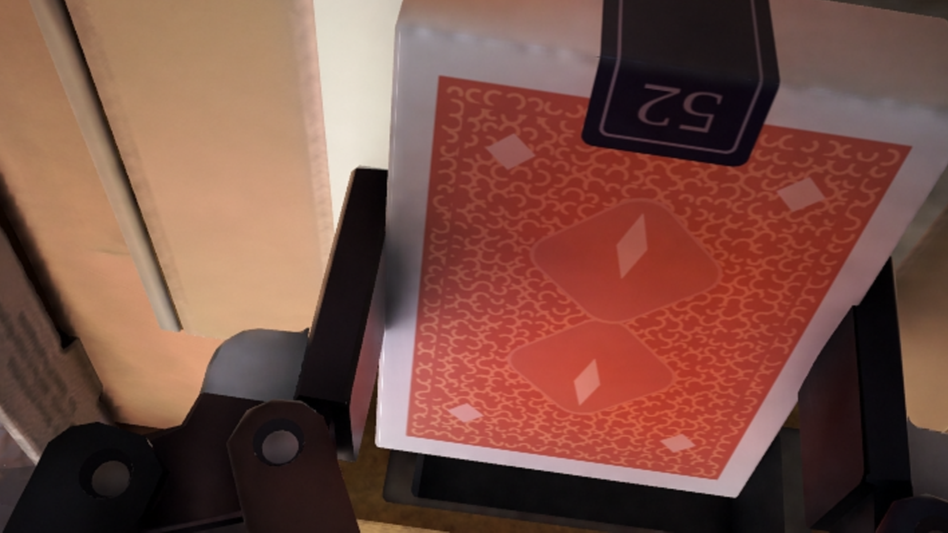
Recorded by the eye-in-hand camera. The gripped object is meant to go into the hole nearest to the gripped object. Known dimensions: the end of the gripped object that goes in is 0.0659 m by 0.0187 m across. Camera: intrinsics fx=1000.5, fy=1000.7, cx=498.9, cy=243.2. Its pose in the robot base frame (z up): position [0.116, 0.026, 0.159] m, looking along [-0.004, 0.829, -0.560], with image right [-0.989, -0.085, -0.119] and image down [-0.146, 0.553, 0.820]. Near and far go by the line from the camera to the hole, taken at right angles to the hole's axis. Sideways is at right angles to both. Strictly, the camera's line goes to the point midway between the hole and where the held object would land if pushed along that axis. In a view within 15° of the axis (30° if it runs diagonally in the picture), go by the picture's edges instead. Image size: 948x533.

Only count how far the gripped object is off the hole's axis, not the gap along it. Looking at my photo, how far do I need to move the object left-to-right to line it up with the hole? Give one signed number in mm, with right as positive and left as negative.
+9.6 mm
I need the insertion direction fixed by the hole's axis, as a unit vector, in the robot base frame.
[0.00, 1.00, 0.00]
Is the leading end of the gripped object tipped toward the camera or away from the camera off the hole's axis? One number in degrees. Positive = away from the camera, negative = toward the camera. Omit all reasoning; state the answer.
-8
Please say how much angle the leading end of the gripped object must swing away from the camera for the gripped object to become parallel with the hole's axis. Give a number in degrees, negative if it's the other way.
8
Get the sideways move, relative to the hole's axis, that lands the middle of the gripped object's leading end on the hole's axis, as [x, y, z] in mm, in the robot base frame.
[-9.6, 0.0, 1.4]
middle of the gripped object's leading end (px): (559, 430)
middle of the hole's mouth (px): (601, 464)
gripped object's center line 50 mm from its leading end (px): (612, 254)
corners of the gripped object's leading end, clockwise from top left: (392, 363), (732, 413), (737, 501), (374, 448)
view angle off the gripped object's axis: 32°
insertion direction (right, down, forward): [-0.08, 0.55, 0.83]
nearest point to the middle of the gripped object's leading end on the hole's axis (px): (610, 445)
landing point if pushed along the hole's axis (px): (553, 449)
